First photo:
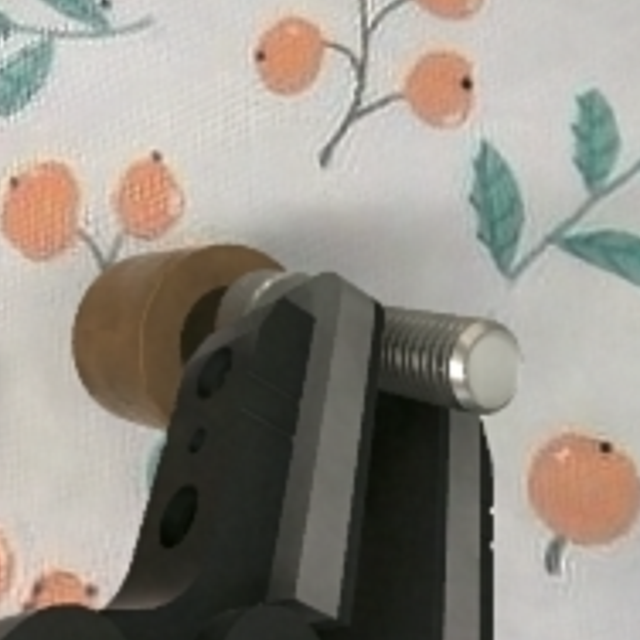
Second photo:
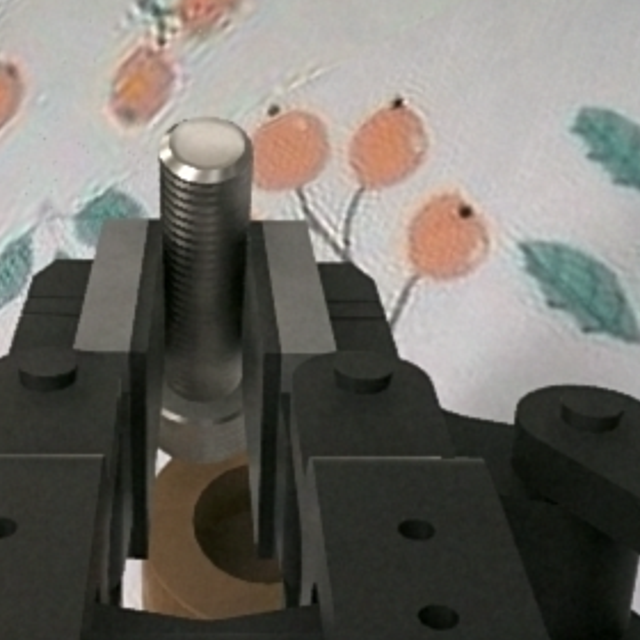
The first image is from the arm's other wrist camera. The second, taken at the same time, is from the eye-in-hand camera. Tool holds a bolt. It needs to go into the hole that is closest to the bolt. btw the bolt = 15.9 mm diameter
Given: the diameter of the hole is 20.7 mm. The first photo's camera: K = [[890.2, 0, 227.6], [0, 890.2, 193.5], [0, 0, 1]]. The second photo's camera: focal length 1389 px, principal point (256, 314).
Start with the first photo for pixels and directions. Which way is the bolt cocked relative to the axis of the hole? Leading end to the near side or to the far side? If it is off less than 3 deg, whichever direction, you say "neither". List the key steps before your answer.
If it were straight, the bolt would be seen about 31° from end-on
It's seen about 29° from end-on
Its rear end leans 31 - 29 = 2° to the near side, so its leading end points to the far side
So: neither

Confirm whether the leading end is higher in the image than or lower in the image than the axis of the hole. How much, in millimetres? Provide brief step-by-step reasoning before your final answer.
Leading end at (260, 322), hole at (232, 343)
Gap along the axis ≈ 23.9 mm
Pushed straight in, it lands at (189, 320)
Its miss has a component of 21.2 px toward the top of the picture
Scale that way ≈ 5.76 px/mm
Offset = 21.2 / 5.76 = 3.7 mm
So: higher, 3.7 mm

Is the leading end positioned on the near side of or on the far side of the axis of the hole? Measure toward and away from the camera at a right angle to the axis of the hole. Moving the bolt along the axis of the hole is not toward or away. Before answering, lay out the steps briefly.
The first photo: leading end at (260, 322), hole at (232, 343)
The second photo: leading end at (201, 415), hole at (265, 521)
Let g be the gap along the axis, d the offset away from the first photo's camera, and s the offset downward in the first photo
s ≈ -3.7 mm
In the first photo it looks 4.0 mm out along the axis: 0.49 g + 0.87 d + 0.02 s = 4.0
In the second photo it looks -9.4 mm across the axis (right is positive): 0.87 d + 0.49 s = -9.4
Solving: g = 23.8 mm, d = -8.7 mm
So: near side
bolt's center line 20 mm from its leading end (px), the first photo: (333, 337)
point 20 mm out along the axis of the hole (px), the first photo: (294, 348)
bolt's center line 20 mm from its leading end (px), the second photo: (203, 320)
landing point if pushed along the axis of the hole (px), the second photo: (198, 521)
